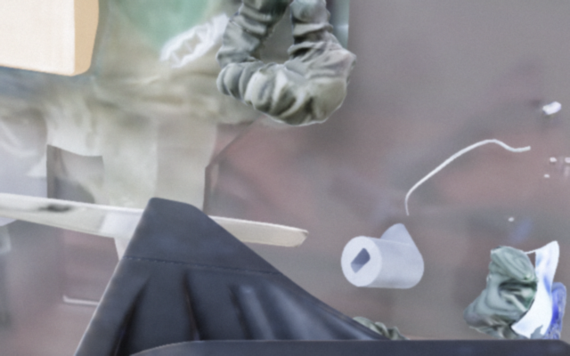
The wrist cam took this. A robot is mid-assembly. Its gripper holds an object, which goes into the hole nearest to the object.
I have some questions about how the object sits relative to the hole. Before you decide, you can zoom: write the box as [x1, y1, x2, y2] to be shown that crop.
[220, 160, 390, 330]
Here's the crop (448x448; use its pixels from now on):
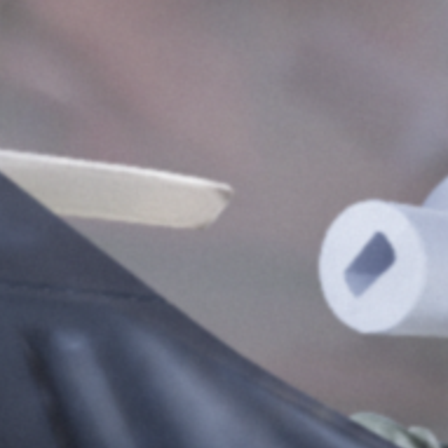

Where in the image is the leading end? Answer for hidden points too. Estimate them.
[224, 206]

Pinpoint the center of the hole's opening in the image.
[369, 265]

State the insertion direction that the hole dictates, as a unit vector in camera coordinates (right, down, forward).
[0.74, 0.20, 0.64]

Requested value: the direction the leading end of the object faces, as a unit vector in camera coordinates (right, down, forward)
[0.74, 0.18, 0.65]

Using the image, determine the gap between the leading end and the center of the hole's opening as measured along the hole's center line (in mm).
24.5 mm

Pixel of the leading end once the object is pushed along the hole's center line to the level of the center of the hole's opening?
[356, 225]

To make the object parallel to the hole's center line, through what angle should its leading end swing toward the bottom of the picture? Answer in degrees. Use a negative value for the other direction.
1.4

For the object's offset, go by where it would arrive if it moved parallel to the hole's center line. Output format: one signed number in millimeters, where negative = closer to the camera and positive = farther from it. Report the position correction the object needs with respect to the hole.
-2.6

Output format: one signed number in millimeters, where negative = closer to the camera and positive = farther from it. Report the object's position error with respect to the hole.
2.6
